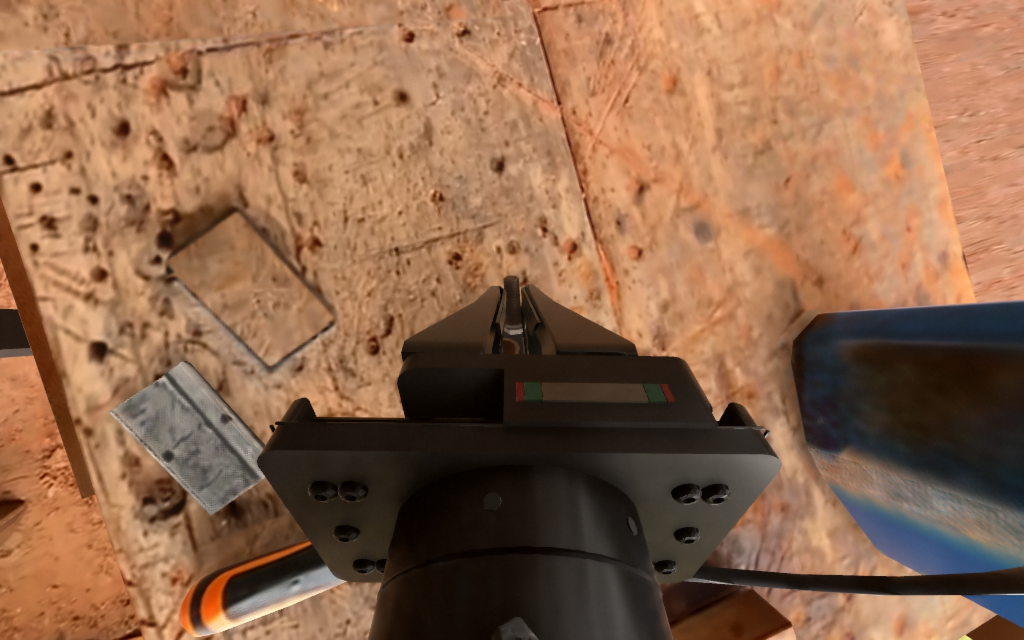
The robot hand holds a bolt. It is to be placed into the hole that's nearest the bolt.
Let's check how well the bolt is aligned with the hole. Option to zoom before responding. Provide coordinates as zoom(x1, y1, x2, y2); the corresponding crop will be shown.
zoom(430, 260, 580, 410)
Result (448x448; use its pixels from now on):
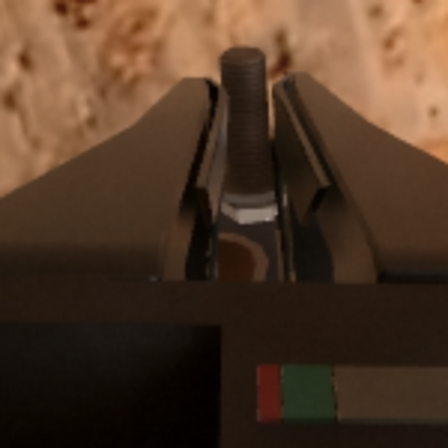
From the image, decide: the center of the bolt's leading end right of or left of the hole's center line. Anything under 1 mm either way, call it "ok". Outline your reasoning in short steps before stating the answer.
Leading end at (253, 210), hole at (205, 270)
Gap along the axis ≈ 8.0 mm
Pushed straight in, it lands at (259, 250)
Its miss has a component of 56.3 px right
Scale that way ≈ 6.22 px/mm
Offset = 56.3 / 6.22 = 9.1 mm
So: right
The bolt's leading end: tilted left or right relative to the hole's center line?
left
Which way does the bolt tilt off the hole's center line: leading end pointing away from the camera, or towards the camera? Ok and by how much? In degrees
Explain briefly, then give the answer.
If it were straight, the bolt would be seen about 55° from end-on
It's seen about 62° from end-on
Its rear end leans 62 - 55 = 7° away from the camera, so its leading end points towards the camera
So: towards, 7°
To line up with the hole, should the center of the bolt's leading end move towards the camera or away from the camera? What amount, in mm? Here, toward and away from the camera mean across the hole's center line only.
towards, 2.7 mm
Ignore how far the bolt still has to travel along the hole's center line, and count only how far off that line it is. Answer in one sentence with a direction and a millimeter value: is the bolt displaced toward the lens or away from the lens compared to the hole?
It is displaced 2.7 mm away from the lens.
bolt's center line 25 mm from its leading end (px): (242, 61)
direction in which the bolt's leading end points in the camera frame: [0.07, 0.89, 0.44]
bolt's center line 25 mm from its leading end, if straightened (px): (231, 71)
